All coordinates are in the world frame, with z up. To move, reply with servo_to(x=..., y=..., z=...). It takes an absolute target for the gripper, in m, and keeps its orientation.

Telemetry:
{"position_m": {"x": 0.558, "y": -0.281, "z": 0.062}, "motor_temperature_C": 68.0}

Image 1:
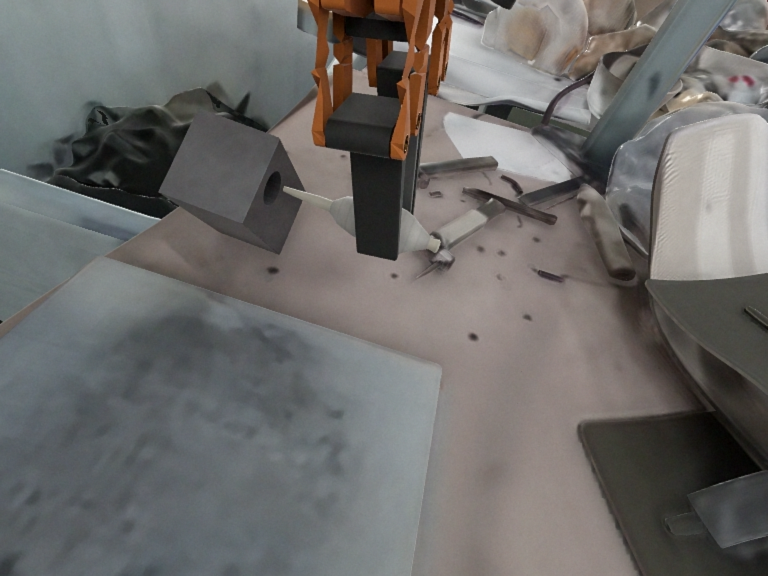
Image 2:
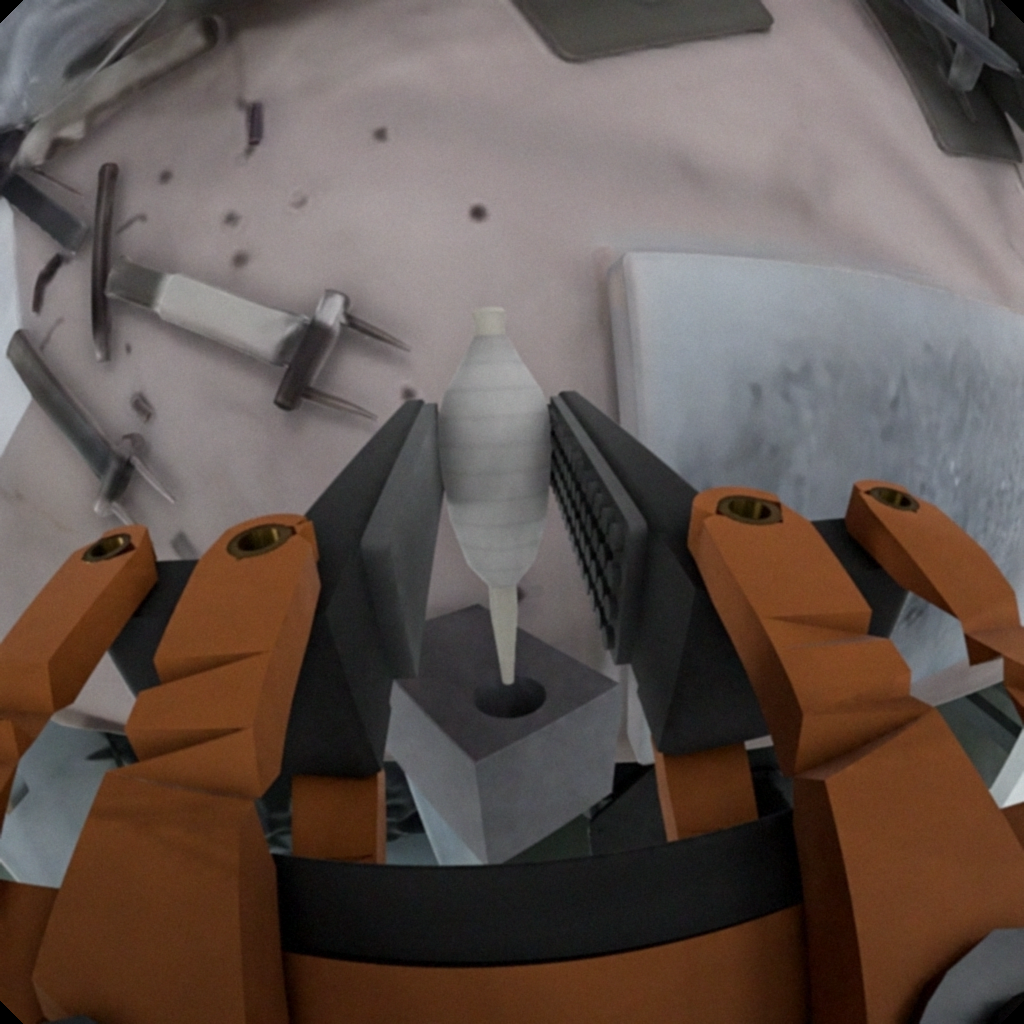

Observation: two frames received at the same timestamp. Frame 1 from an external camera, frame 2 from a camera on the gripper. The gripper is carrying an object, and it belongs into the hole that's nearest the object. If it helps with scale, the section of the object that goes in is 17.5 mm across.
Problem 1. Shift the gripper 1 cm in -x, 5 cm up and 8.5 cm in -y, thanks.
servo_to(x=0.548, y=-0.366, z=0.112)
